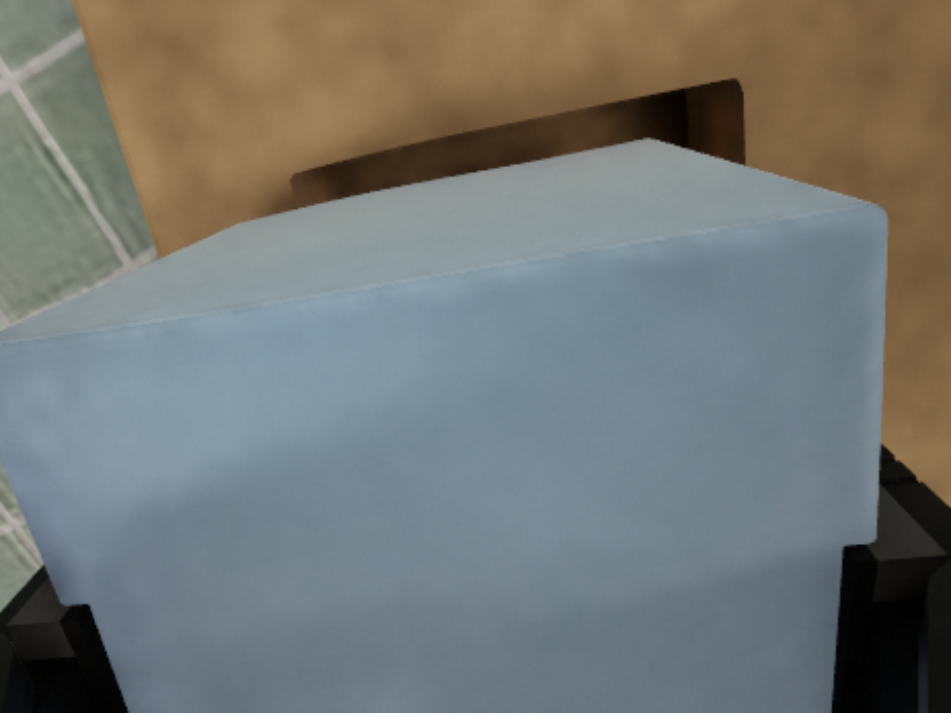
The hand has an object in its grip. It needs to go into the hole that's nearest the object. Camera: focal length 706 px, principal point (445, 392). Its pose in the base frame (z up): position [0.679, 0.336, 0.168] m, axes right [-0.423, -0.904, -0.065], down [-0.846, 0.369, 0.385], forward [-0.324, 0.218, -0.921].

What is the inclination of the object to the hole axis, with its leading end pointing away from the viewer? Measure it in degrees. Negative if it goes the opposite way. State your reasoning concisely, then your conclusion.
If it were straight, the object would be seen about 22° from end-on
It's seen about 21° from end-on
Its rear end leans 22 - 21 = 1° toward the viewer, so its leading end points away from the viewer
So: 1
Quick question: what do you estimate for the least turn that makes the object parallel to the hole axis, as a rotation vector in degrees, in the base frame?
[-1, -1, 0]
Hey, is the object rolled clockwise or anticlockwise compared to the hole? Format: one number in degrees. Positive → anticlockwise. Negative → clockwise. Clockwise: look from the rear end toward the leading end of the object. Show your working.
Across its leading end, its midline runs from (287, 414) to (670, 356)
Matched to the hole, that would run from (287, 414) to (670, 355)
So it's rolled about 0°
So: 0
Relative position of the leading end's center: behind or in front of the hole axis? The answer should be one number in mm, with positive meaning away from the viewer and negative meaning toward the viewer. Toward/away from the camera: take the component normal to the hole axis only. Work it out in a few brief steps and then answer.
Leading end at (472, 386), hole at (538, 346)
Gap along the axis ≈ 6.4 mm
Pushed straight in, it lands at (473, 373)
Its miss has a component of 23.8 px away from the viewer
Scale that way ≈ 5.1 px/mm
Offset = 23.8 / 5.1 = 4.7 mm
So: 4.7
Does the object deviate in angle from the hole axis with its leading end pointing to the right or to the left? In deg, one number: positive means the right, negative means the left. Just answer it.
0
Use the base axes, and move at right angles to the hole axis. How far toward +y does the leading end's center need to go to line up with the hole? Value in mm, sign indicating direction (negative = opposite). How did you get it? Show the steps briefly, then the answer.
Move to the right ≈ 12.1 mm, along [-0.36, -0.93, 0.00]
Move away from the viewer ≈ -4.7 mm, along [-0.93, 0.36, 0.00]
y: 12.1 × -0.93 + -4.7 × 0.36 = -12.9 mm
So: -12.9
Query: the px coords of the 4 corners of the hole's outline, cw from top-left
(286, 166), (743, 76), (754, 500), (384, 545)
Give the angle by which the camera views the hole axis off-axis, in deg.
19
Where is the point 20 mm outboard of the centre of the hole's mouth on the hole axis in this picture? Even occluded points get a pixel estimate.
(545, 388)
